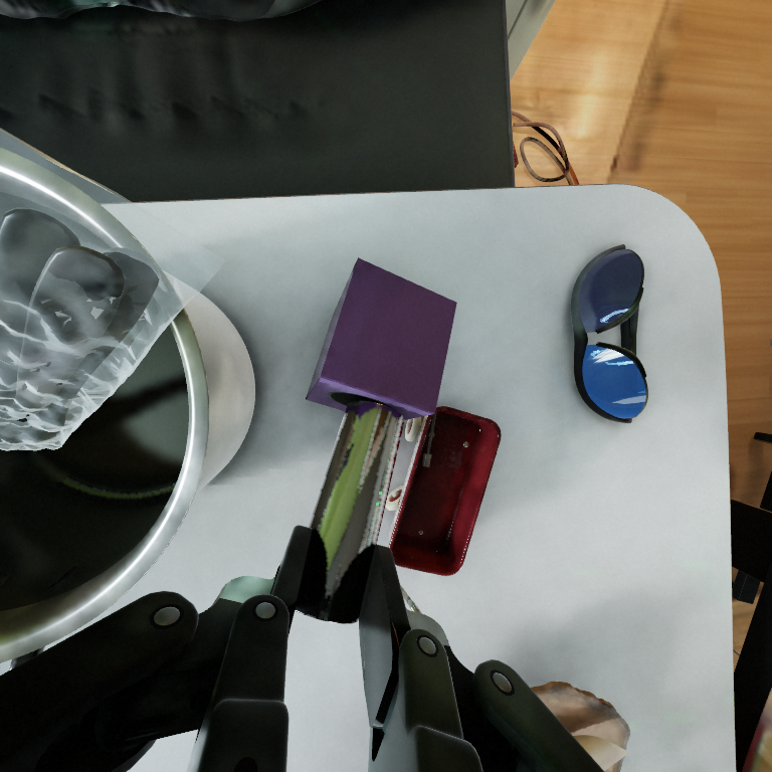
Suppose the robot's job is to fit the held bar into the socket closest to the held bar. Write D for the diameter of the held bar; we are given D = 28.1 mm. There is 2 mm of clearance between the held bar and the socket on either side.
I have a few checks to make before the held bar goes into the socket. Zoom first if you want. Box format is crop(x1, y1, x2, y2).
crop(190, 370, 510, 690)
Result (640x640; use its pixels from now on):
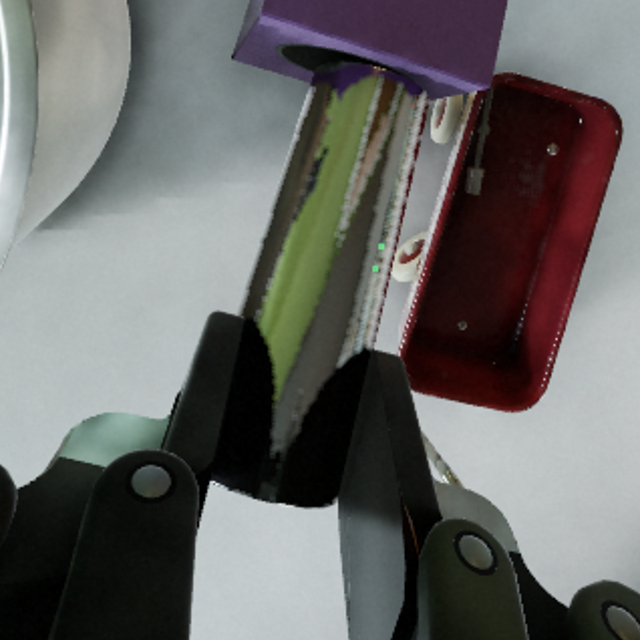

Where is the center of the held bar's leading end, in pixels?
x=371, y=87

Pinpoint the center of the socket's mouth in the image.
x=345, y=68

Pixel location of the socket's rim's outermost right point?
x=409, y=85

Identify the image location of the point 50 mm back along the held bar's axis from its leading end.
x=309, y=314

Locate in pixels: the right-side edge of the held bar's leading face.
x=429, y=103

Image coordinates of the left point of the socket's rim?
x=280, y=51

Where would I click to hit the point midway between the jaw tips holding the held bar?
x=292, y=380

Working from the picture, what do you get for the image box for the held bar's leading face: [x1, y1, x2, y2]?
[314, 60, 429, 111]

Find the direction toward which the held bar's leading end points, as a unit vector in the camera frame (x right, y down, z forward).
[0.24, -0.87, 0.43]

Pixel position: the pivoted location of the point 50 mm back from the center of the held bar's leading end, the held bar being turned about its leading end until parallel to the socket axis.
x=315, y=311

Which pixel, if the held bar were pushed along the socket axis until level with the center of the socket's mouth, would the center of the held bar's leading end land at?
x=375, y=73

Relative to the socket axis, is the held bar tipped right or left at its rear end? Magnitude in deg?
Left, 1°

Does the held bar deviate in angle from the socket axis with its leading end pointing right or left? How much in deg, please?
Right, 1°

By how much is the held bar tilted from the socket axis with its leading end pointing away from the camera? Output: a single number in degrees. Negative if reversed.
+10

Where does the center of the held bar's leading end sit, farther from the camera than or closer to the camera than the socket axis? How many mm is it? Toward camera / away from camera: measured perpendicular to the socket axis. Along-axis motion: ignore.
Can't tell exactly from this view: probably between 9.0 mm closer and 1.0 mm farther. A closer look or another angle would help.

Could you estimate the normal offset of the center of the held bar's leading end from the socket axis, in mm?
7.8 mm
